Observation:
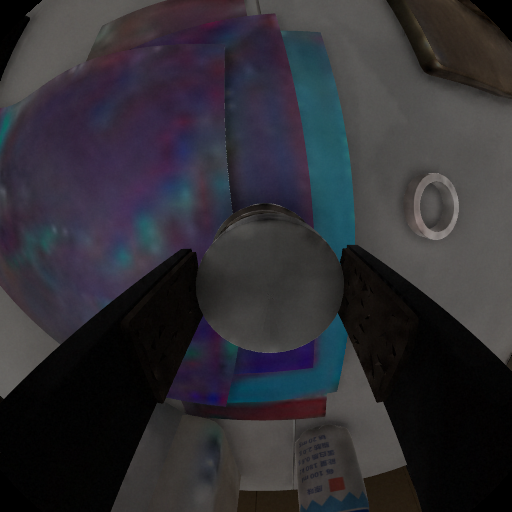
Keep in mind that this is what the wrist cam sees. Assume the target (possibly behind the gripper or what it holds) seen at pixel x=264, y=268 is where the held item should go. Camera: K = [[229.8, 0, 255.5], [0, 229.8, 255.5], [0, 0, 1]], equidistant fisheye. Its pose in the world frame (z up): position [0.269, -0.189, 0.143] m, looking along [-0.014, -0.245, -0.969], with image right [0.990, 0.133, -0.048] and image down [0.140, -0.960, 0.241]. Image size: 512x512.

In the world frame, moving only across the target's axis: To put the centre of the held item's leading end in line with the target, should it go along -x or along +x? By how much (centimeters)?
-x, 0.3 cm
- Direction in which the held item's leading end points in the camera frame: [0.05, -0.31, 0.95]
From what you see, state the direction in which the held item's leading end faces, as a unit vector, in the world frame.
[0.00, 0.07, -1.00]
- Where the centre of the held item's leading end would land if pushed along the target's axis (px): (269, 273)
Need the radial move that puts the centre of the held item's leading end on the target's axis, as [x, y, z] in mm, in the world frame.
[-2.5, 1.9, 0.0]
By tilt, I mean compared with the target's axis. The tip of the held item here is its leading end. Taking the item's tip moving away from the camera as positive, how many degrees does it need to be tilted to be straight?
4°
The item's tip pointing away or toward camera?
toward
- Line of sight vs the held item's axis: 24°
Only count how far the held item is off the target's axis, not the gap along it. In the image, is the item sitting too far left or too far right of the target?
Right
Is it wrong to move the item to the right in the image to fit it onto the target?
Yes
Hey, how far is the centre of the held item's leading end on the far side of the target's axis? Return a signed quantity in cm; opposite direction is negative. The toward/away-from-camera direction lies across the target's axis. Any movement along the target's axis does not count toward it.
0.2
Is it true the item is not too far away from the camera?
No
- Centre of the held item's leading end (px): (269, 277)
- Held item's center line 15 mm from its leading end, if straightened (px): (270, 293)
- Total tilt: 4°
